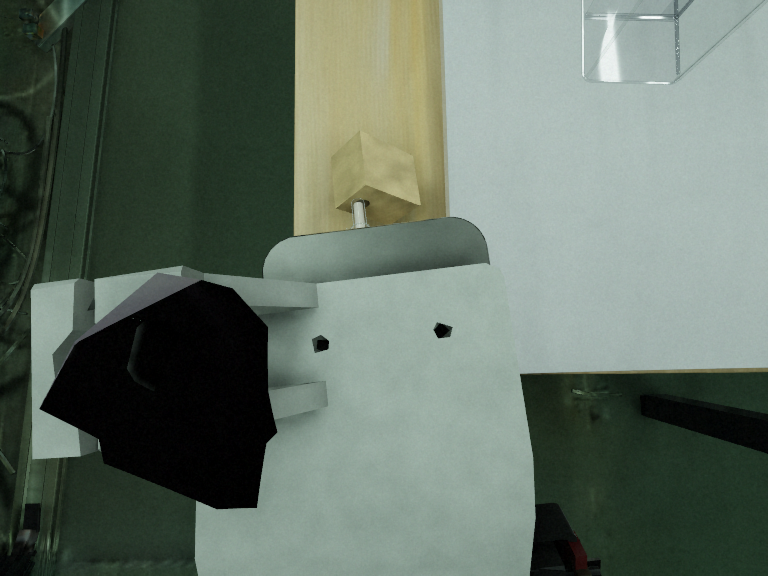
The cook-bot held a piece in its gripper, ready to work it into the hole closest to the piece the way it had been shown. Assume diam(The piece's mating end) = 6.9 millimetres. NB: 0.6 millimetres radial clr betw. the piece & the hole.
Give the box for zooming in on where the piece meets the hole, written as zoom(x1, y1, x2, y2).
zoom(310, 140, 410, 240)
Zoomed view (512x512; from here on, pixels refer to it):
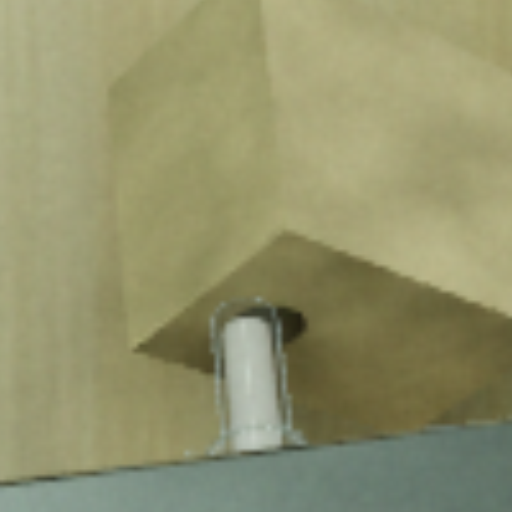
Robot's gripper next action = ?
Tilt the piece's tail end 4 deg further from the camera, pivoting on its leading end. Shift the piece 2.1 mm to the right and 3.5 mm further from the camera. Then guide it straight in.
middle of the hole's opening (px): (266, 327)
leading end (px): (244, 313)
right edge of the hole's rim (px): (306, 323)
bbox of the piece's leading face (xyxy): [211, 293, 276, 332]
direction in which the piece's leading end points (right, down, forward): [-0.11, -0.90, 0.41]
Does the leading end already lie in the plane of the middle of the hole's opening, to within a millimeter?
yes
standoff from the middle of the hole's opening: 0.3 mm
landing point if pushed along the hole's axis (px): (243, 311)
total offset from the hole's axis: 4.1 mm
